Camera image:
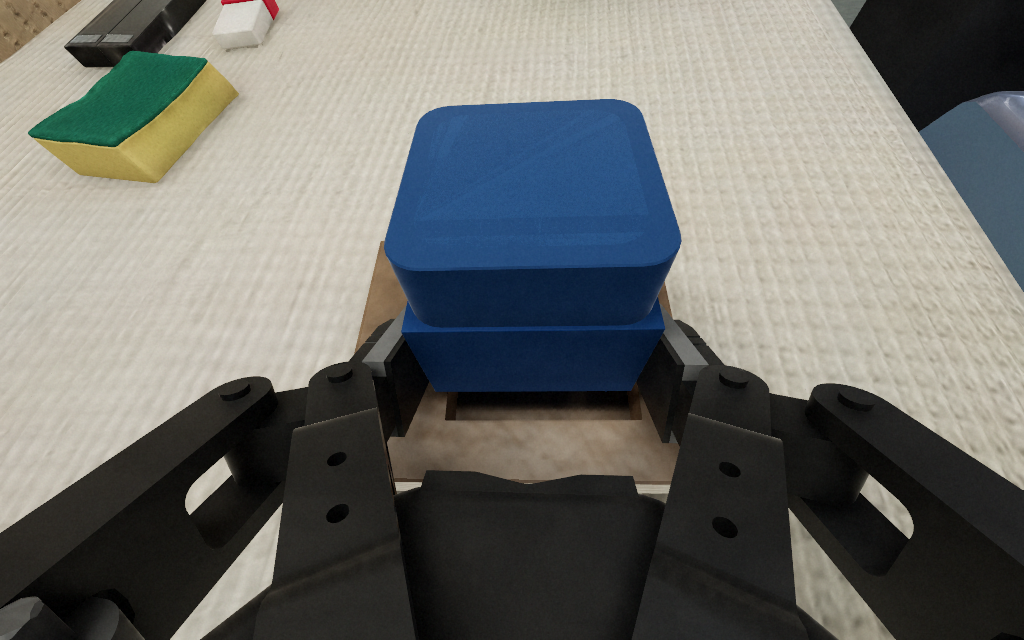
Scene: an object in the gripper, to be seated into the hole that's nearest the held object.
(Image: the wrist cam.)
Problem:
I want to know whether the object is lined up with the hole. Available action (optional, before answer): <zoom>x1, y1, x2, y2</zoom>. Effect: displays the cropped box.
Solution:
<zoom>350, 70, 800, 520</zoom>
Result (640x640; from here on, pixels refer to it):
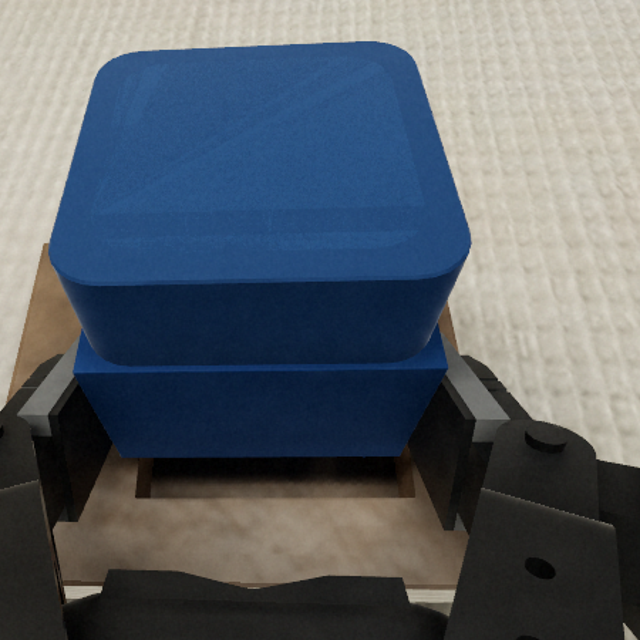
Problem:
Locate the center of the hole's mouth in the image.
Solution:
(270, 373)
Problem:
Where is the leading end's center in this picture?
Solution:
(257, 341)
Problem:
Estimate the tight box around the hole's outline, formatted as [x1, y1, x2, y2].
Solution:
[134, 269, 416, 498]
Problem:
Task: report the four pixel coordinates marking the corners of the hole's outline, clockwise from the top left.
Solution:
(157, 276), (382, 269), (416, 498), (134, 498)
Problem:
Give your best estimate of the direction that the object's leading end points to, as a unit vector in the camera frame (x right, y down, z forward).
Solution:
[0.05, 0.54, 0.84]
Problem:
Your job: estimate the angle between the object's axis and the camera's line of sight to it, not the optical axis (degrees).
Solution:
34°
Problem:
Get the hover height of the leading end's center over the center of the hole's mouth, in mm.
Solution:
3.7 mm
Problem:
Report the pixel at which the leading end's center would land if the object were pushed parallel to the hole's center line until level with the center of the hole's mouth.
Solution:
(257, 348)
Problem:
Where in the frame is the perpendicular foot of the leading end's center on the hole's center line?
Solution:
(270, 366)
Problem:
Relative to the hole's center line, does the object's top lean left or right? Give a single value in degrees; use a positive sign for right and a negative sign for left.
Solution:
1
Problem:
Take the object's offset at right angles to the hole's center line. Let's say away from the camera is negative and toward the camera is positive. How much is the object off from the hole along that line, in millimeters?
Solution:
-7.2 mm
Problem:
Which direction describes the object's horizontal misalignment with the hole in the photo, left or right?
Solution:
Left
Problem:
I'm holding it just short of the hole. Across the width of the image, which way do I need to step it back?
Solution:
To the right.
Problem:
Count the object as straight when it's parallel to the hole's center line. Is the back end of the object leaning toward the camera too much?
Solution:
No
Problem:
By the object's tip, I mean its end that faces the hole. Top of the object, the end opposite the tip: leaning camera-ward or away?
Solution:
Away
